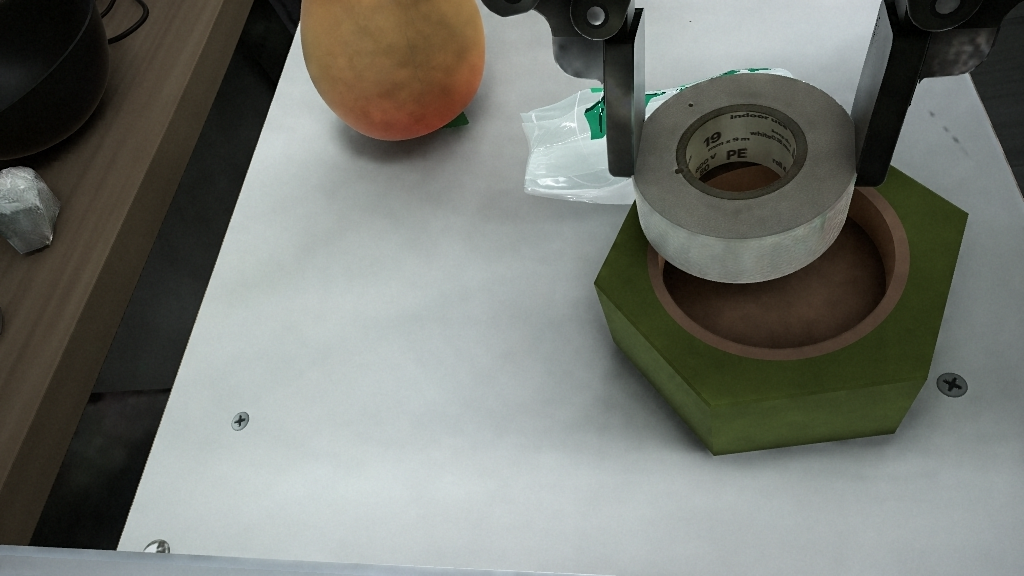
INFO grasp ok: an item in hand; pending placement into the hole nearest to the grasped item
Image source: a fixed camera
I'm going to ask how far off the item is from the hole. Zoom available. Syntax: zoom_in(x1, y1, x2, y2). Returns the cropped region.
zoom_in(454, 0, 1024, 570)
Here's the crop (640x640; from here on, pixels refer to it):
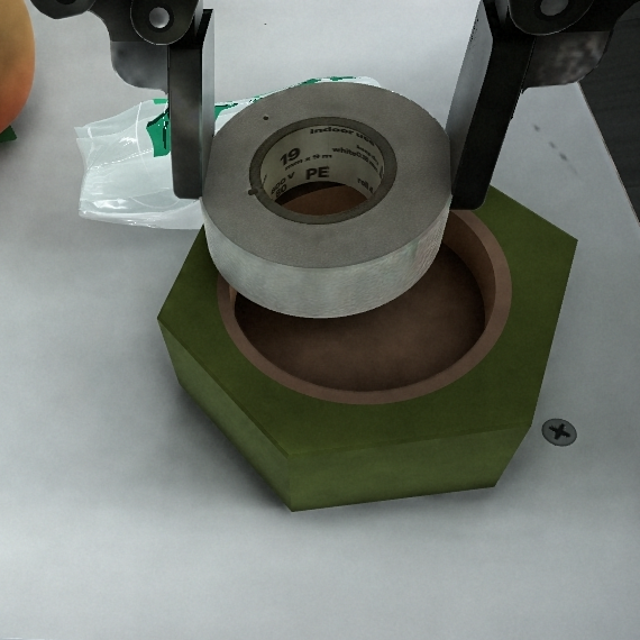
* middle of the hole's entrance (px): (355, 279)
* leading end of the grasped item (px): (319, 222)
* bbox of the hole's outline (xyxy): [229, 184, 495, 391]
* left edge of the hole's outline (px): (230, 277)
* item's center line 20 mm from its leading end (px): (320, 168)
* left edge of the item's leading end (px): (207, 222)
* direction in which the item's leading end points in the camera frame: [0.27, 0.50, 0.83]
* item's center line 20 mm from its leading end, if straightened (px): (319, 167)
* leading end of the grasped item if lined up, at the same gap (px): (355, 277)
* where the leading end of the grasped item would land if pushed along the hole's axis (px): (319, 225)
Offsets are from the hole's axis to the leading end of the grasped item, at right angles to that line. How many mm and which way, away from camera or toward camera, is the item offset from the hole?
16 mm away from the camera.
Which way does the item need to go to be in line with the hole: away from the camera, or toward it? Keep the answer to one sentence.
It needs to go toward the camera.
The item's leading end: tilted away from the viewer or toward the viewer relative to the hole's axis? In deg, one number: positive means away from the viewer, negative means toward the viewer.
1
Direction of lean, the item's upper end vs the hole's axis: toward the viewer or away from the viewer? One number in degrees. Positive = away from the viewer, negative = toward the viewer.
-1
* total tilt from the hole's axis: 1°
